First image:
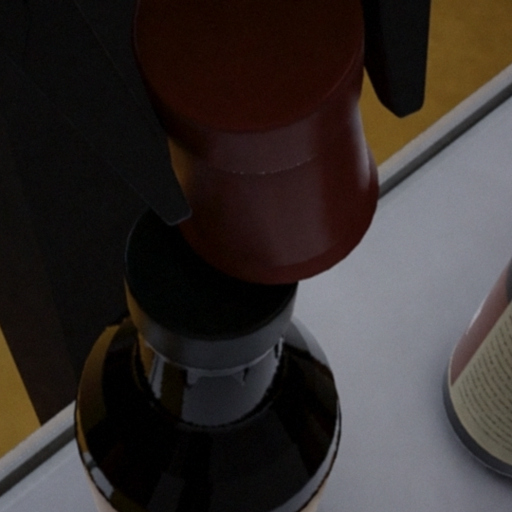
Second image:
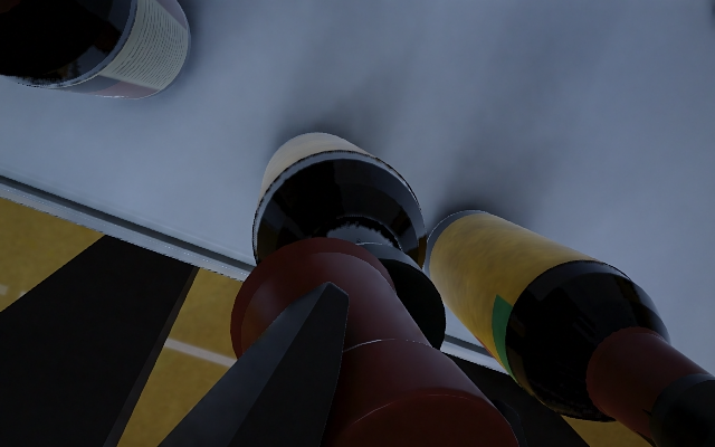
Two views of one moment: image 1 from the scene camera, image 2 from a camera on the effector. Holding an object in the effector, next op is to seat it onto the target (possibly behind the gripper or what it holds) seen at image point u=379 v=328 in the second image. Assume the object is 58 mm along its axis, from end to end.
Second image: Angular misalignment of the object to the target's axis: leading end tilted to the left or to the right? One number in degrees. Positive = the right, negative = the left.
-8
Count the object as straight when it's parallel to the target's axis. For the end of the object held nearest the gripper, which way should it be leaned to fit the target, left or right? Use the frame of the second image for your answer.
left
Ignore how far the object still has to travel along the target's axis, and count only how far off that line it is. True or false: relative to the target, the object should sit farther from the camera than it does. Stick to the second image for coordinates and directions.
True
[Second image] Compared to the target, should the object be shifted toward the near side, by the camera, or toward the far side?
Toward the far side, 9.6 mm.
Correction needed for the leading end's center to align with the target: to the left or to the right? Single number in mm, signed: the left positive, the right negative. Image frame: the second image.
-12.8
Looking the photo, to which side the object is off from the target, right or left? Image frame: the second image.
Left
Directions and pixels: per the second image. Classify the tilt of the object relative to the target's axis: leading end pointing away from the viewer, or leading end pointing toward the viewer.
Toward
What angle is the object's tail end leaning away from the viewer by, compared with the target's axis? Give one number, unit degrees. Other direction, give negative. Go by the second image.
6
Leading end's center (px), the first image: (274, 186)
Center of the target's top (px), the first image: (212, 256)
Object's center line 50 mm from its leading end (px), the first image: (252, 55)
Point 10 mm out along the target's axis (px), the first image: (213, 232)
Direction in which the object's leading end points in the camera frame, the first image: [0.07, 0.23, 0.97]
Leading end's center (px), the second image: (318, 321)
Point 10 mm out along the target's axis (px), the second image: (387, 344)
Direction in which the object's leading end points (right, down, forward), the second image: [-0.30, -0.25, 0.92]
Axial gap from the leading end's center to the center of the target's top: 7.1 mm
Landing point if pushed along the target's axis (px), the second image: (315, 310)
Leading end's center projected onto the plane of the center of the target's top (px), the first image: (271, 204)
